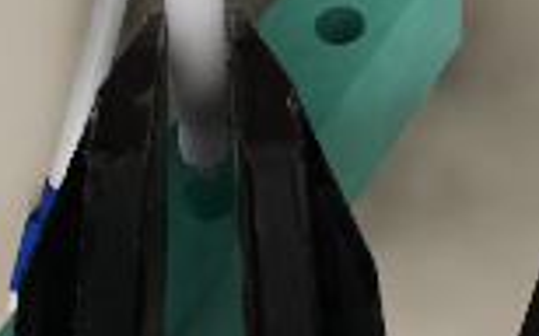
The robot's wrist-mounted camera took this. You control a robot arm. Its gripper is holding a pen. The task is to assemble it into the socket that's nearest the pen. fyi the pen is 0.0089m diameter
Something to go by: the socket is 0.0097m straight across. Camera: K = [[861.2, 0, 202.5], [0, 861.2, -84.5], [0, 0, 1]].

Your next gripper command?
Tilt the pen's tail end 12° left and 11° toward the camera, pivoting on its leading end. Move the pen 2 mm toward the camera. Then slide it straight in.
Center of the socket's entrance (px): (210, 194)
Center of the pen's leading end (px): (206, 176)
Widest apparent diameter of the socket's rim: 59 px
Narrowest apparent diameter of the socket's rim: 51 px
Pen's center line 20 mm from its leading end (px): (200, 79)
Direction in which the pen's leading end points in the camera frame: [0.05, 0.89, 0.45]
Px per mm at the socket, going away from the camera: 5.3
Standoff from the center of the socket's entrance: 2 mm
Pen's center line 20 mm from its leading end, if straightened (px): (180, 103)
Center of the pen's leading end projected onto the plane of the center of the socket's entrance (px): (209, 183)
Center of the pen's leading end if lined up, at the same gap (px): (208, 188)
